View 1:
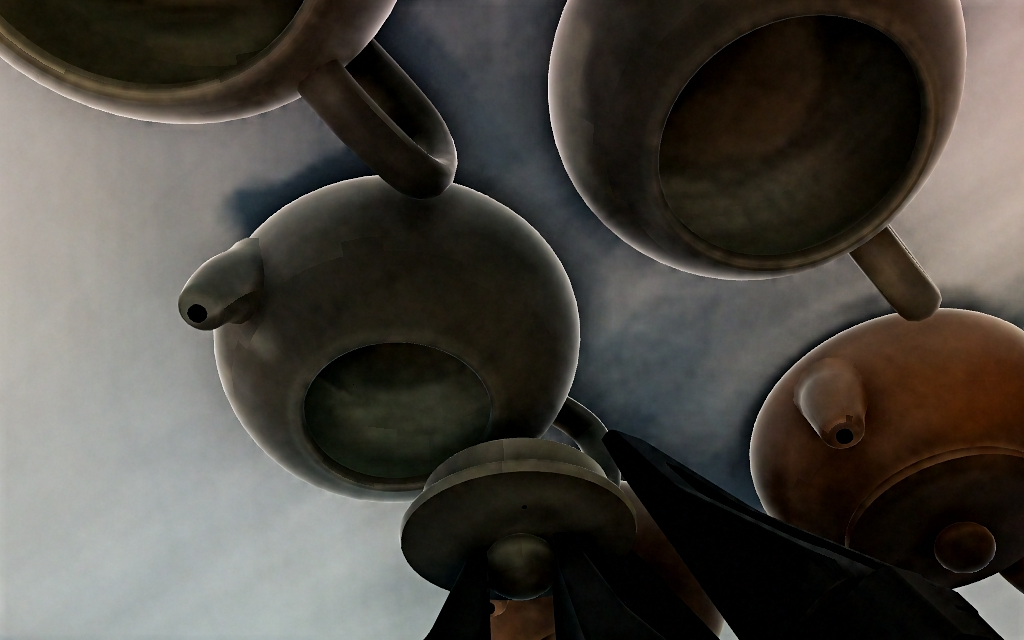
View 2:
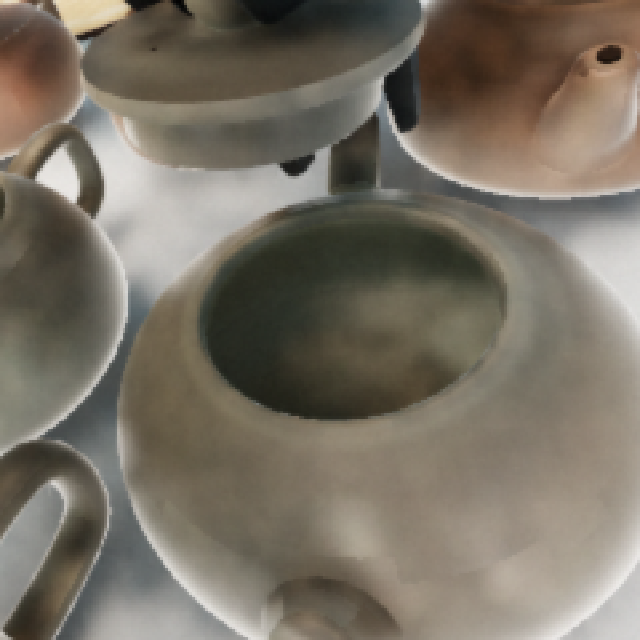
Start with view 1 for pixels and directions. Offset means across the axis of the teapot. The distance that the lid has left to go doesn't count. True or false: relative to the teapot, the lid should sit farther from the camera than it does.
False
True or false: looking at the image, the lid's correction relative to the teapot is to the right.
False
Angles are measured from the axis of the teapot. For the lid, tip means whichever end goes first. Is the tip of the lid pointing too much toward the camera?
Yes
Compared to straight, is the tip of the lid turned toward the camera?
Yes
